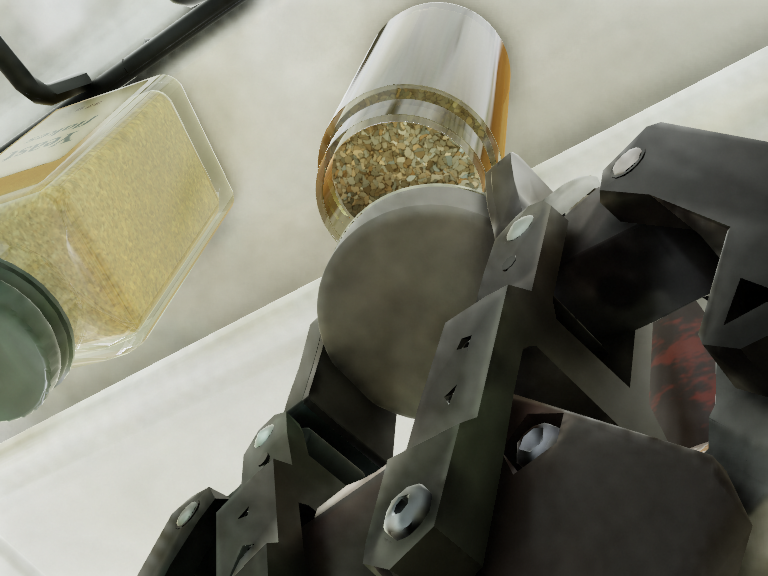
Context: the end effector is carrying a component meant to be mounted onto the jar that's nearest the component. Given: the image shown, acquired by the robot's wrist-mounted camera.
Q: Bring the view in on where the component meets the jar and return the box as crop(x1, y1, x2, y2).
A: crop(240, 100, 710, 570)
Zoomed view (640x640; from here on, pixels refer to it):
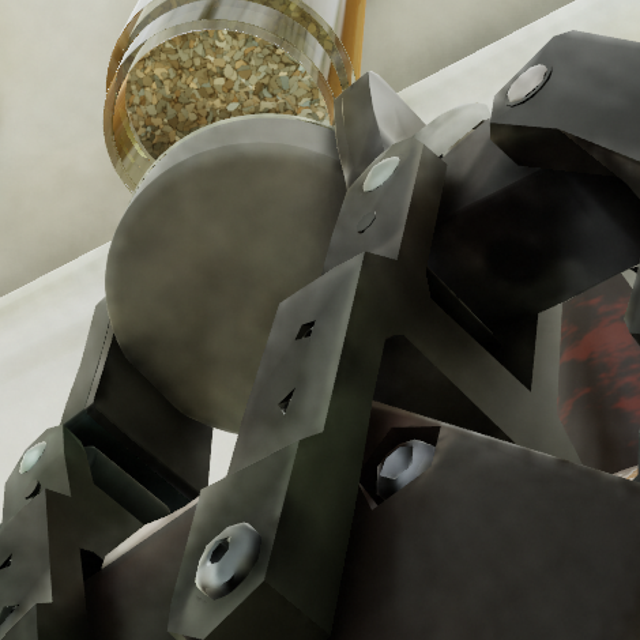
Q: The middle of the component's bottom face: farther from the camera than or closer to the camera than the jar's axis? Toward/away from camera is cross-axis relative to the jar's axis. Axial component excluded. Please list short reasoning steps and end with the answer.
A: Leading end at [272, 261], jar at [220, 134]
Gap along the axis ≈ 25.4 mm
Pushed straight on, it lands at [286, 179]
Its miss has a component of 28.8 px farther from the camera
Scale that way ≈ 5.43 px/mm
Offset = 28.8 / 5.43 = 5.3 mm
Answer: farther
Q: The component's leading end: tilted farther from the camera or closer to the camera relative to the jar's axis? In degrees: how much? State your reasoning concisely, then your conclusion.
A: Leading end at [272, 261]
10 mm back along its center line: [265, 290]
If it were straight, that would be at [265, 299]
The difference has a component of 8.8 px closer to the camera
At about 5.94 px/mm, that's 8.8 / 5.94 = 1.5 mm
Its tail end leans asin(1.5 / 10) = 9° that way, so its leading end points farther from the camera
Answer: farther, 9 deg
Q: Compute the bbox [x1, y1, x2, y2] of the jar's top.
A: [103, 19, 341, 238]
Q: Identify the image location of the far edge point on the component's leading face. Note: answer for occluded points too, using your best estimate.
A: [239, 391]
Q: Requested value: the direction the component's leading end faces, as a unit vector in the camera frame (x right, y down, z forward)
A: [0.15, -0.39, 0.91]
